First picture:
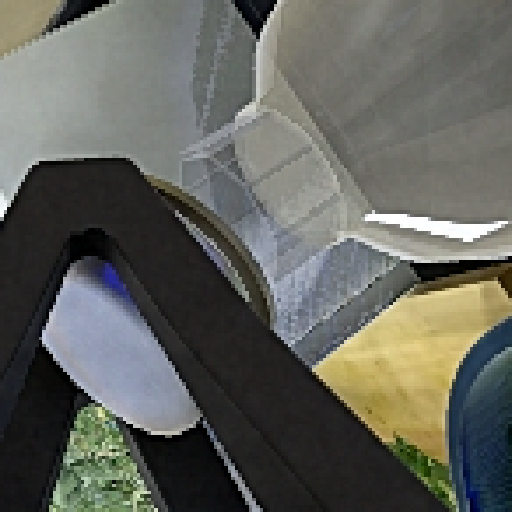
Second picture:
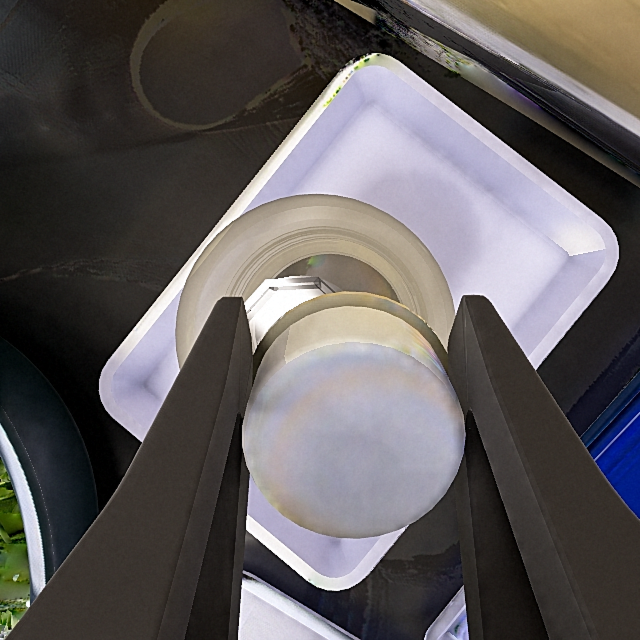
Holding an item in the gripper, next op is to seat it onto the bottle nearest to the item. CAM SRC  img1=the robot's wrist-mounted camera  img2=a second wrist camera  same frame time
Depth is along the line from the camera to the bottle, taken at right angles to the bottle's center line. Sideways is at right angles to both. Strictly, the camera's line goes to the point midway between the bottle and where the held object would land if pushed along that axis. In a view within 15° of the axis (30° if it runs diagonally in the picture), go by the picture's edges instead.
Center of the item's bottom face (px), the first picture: (176, 262)
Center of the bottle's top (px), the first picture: (224, 217)
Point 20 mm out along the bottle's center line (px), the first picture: (129, 279)
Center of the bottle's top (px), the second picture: (294, 342)
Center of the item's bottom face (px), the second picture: (349, 391)
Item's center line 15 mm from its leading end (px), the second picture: (352, 435)
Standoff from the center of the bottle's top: 0.0167 m
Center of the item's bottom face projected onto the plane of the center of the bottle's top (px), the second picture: (348, 381)
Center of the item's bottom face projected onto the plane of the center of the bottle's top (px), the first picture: (259, 207)
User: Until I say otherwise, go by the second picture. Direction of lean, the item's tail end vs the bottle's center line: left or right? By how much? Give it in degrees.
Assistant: Right, 1°
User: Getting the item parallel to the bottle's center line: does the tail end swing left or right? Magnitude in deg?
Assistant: Left, 1°
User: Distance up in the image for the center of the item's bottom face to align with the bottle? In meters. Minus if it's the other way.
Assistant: +0.0073
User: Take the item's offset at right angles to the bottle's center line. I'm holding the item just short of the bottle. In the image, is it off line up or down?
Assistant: down
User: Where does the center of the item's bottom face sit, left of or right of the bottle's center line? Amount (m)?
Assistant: Right, 0.0100 m
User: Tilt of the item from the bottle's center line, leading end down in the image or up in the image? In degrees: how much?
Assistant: Up, 17°
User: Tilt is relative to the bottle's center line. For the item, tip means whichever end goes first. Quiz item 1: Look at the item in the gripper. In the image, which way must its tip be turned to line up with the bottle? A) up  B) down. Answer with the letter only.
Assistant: B
